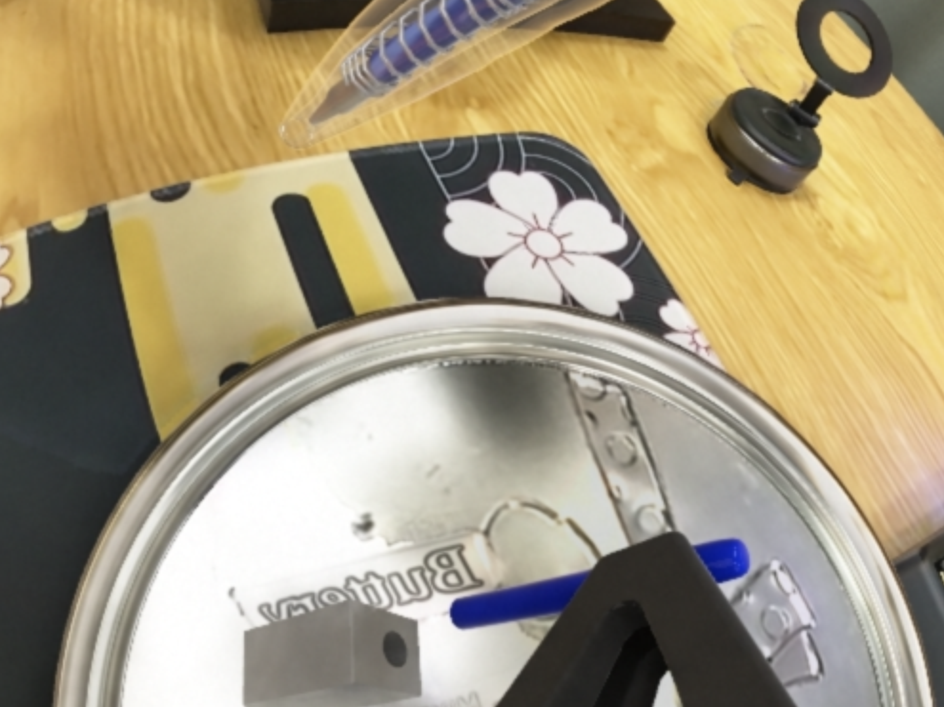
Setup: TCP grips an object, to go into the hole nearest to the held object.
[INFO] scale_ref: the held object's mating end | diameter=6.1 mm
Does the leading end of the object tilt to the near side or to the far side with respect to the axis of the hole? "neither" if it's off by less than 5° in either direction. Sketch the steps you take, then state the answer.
If it were straight, the object would be seen about 56° from end-on
It's seen about 47° from end-on
Its tail end leans 56 - 47 = 9° to the near side, so its leading end points to the far side
Answer: Far side
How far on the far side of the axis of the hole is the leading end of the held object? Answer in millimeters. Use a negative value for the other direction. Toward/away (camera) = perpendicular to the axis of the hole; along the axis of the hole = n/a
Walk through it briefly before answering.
Leading end at (460, 614), hole at (395, 649)
Gap along the axis ≈ 14.6 mm
Pushed straight in, it lands at (401, 629)
Its miss has a component of 11.0 px to the far side
Scale that way ≈ 3.2 px/mm
Offset = 11.0 / 3.2 = 3.4 mm
Answer: 3.4
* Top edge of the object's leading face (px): (456, 597)
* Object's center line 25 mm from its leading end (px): (569, 592)
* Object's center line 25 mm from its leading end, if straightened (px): (579, 582)
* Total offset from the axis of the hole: 4.8 mm
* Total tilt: 10°
